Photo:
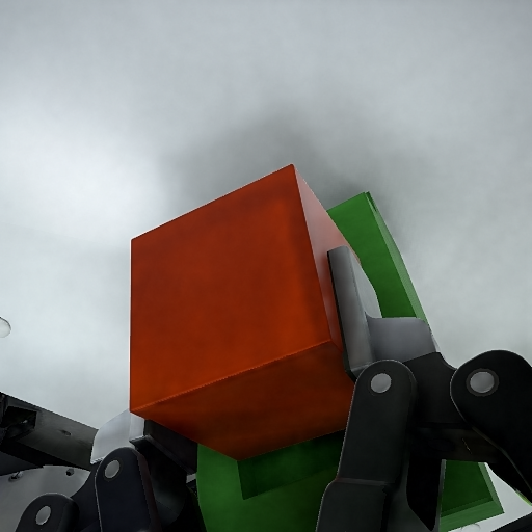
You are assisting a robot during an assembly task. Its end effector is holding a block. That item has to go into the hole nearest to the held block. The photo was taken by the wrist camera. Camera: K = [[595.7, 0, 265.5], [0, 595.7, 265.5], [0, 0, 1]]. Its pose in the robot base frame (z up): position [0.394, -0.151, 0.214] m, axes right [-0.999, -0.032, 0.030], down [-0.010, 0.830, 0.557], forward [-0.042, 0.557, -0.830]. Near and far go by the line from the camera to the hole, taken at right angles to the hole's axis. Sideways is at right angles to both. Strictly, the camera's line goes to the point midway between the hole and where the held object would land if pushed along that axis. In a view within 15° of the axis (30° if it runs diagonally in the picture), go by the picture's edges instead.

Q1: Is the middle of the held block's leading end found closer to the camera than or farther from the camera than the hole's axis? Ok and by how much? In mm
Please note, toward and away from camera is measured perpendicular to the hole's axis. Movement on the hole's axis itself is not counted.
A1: 4 mm farther
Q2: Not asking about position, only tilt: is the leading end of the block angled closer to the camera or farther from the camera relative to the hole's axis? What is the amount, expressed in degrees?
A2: 1° farther
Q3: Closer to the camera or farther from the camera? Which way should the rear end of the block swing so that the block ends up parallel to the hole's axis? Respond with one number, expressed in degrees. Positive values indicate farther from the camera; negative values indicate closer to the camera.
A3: 1
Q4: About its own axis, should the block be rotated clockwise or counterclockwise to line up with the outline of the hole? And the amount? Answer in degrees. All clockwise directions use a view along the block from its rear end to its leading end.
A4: 4° counterclockwise
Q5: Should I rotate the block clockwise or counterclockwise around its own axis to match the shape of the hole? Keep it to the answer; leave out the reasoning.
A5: Counterclockwise
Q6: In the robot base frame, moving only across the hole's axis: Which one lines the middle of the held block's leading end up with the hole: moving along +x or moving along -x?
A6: +x
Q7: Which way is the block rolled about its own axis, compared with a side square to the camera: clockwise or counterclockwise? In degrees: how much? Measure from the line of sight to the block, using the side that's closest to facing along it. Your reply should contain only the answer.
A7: 34° clockwise
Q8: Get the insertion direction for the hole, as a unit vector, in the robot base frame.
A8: [-0.50, 0.81, -0.31]
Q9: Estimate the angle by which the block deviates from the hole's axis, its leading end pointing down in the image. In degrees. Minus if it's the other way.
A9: -1
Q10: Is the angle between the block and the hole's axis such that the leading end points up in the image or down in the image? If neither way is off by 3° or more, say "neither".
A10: neither
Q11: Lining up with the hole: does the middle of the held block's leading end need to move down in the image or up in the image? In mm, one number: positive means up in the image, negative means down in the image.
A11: -6
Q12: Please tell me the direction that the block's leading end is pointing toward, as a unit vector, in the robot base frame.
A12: [-0.50, 0.80, -0.34]
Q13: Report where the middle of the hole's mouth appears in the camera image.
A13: [303, 383]
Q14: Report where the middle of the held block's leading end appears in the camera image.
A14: [301, 356]
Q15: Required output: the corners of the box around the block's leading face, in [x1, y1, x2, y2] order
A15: [223, 258, 402, 462]
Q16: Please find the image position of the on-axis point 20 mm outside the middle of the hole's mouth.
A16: [273, 358]
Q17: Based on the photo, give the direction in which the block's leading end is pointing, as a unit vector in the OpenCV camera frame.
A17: [0.46, 0.48, 0.75]
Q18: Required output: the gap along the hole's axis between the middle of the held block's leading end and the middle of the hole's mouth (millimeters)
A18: 5
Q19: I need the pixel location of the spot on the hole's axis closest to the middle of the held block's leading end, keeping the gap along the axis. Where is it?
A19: [297, 378]
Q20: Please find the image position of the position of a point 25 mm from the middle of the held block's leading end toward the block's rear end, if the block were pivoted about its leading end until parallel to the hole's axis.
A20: [262, 320]
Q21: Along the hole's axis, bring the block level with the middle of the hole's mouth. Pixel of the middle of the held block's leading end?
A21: [307, 362]
